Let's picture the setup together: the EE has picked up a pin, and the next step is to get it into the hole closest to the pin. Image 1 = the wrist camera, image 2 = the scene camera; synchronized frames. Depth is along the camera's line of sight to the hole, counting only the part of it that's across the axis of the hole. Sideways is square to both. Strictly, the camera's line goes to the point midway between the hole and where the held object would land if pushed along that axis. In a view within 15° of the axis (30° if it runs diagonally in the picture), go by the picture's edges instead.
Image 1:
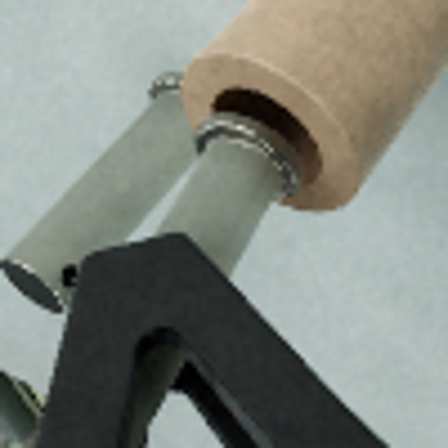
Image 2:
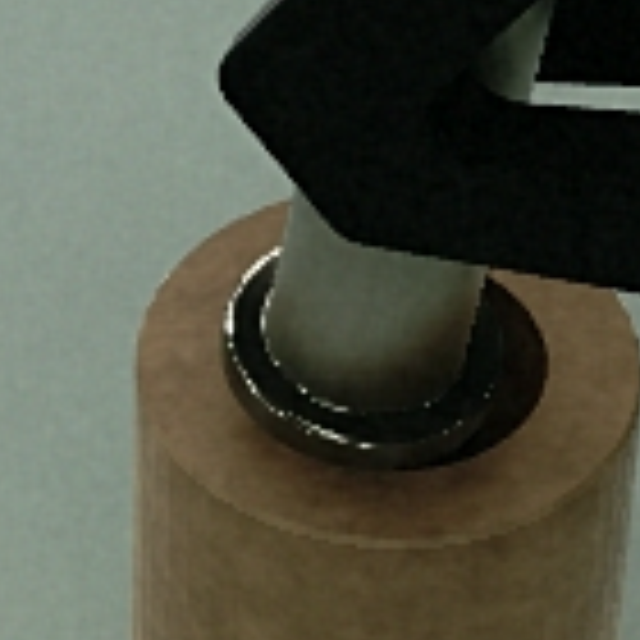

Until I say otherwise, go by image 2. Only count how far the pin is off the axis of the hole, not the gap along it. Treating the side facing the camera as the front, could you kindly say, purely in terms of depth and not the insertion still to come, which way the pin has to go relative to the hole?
Toward the back

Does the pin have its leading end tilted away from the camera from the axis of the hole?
Yes

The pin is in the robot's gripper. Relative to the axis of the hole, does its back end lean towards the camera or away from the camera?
Towards

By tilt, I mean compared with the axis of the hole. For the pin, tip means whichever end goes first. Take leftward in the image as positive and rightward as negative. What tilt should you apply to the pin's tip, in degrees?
-6.6°

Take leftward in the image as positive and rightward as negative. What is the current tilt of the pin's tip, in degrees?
6.6°
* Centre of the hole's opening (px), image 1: (266, 138)
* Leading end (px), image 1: (253, 150)
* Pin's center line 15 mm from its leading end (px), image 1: (209, 227)
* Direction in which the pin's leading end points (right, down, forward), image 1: [0.40, -0.76, 0.51]
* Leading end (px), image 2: (358, 364)
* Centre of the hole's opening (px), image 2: (391, 358)
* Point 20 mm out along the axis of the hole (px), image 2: (404, 130)
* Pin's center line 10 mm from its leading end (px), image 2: (382, 264)
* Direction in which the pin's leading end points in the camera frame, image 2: [-0.23, 0.62, 0.75]
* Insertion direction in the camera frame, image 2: [-0.11, 0.70, 0.70]
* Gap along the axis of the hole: 1 mm
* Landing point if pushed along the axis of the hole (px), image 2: (358, 380)
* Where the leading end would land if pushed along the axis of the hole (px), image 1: (258, 144)

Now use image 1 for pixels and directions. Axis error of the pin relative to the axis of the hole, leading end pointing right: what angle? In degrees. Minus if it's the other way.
-8.4

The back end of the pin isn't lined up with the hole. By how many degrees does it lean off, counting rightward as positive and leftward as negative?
+8.4°
